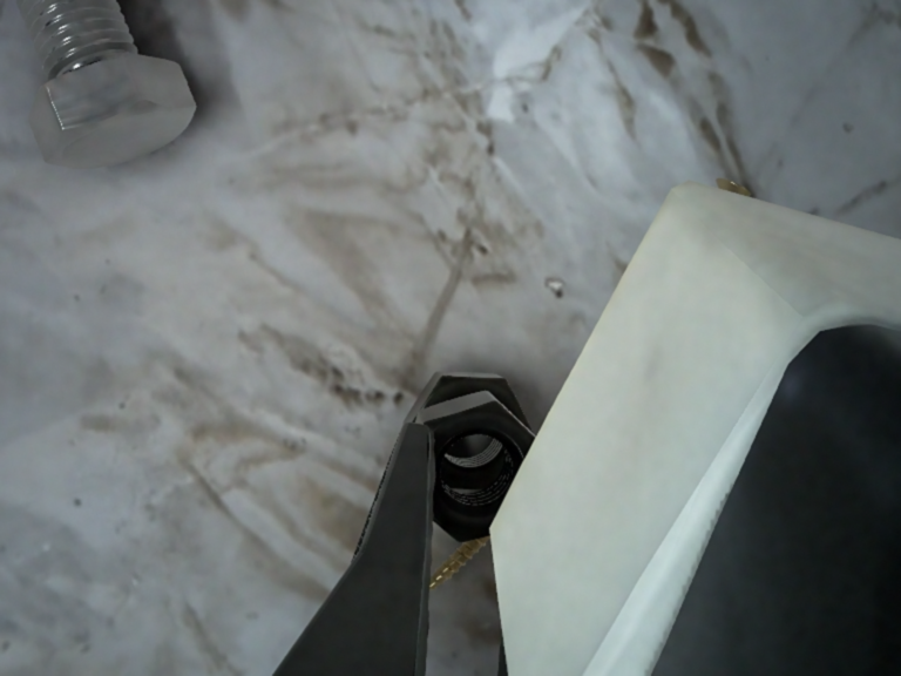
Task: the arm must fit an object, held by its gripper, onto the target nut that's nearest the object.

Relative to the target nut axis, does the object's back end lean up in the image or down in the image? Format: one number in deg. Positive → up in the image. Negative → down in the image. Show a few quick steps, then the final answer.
Leading end at (468, 456)
10 mm back along its center line: (476, 471)
If it were straight, that would be at (477, 466)
The difference has a component of 4.4 px down in the image
At about 6.18 px/mm, that's 4.4 / 6.18 = 0.7 mm
Its back end leans asin(0.7 / 10) = 4° that way, so its leading end points up in the image
=> -4
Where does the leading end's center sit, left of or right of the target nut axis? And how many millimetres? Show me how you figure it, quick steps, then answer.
Leading end at (468, 456), target nut at (471, 434)
Gap along the axis ≈ 10.8 mm
Pushed straight on, it lands at (459, 446)
Its miss has a component of 11.3 px left
Scale that way ≈ 5.44 px/mm
Offset = 11.3 / 5.44 = 2.1 mm
=> 2.1 mm left
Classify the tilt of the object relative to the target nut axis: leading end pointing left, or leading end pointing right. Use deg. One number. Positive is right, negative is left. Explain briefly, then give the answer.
Leading end at (468, 456)
10 mm back along its center line: (476, 471)
If it were straight, that would be at (477, 466)
The difference has a component of 0.6 px left
At about 6.15 px/mm, that's 0.6 / 6.15 = 0.1 mm
Its back end leans asin(0.1 / 10) = 1° that way, so its leading end points right
=> 1
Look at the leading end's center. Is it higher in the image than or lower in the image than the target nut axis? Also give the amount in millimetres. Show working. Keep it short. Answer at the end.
Leading end at (468, 456), target nut at (471, 434)
Gap along the axis ≈ 10.8 mm
Pushed straight on, it lands at (459, 446)
Its miss has a component of 12.3 px down in the image
Scale that way ≈ 5.46 px/mm
Offset = 12.3 / 5.46 = 2.3 mm
=> 2.3 mm lower
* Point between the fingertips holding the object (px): (477, 461)
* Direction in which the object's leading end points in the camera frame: [-0.12, -0.11, 0.99]
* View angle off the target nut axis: 12°
